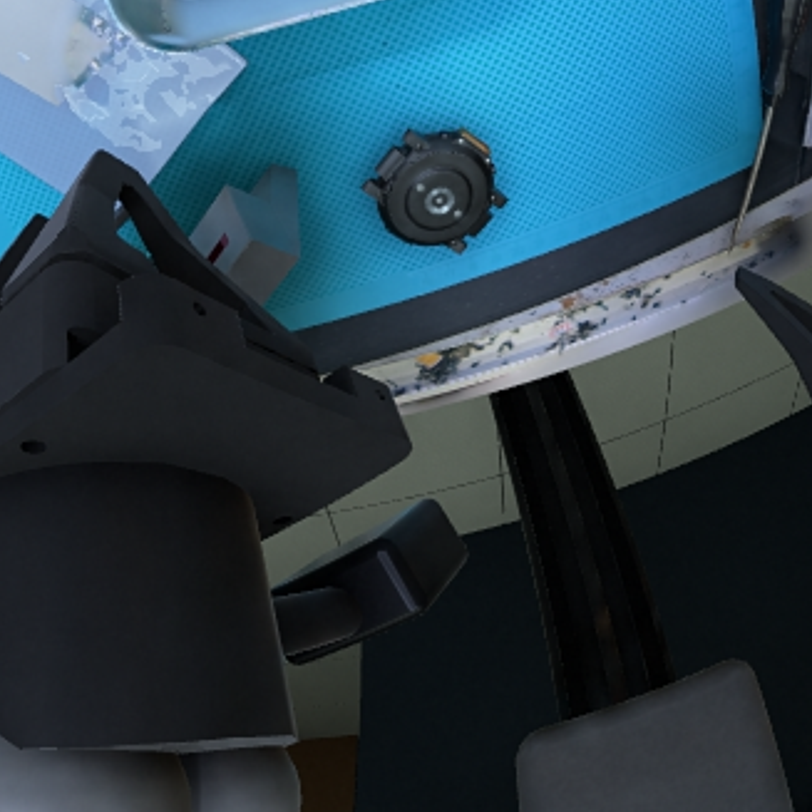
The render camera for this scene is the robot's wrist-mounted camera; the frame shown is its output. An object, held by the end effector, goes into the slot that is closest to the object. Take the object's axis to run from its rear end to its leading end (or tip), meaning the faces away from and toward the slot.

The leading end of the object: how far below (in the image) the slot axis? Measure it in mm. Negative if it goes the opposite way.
-3.8
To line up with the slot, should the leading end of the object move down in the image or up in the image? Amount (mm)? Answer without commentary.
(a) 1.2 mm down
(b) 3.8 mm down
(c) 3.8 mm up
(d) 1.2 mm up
b
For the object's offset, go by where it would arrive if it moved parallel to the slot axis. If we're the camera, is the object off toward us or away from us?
toward us
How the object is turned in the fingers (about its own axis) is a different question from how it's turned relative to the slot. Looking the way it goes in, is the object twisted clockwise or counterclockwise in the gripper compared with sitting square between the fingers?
It's twisted counterclockwise in the gripper.
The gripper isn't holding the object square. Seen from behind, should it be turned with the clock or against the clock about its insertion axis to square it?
It should be turned with the clock.
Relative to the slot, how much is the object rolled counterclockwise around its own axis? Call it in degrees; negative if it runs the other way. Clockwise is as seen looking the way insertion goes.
-1
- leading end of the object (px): (131, 236)
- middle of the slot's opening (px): (199, 275)
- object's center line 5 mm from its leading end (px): (117, 227)
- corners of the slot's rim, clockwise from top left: (220, 239), (224, 248), (178, 309), (176, 300)
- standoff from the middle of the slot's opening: 33.3 mm
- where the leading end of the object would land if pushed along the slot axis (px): (226, 272)
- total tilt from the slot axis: 10°
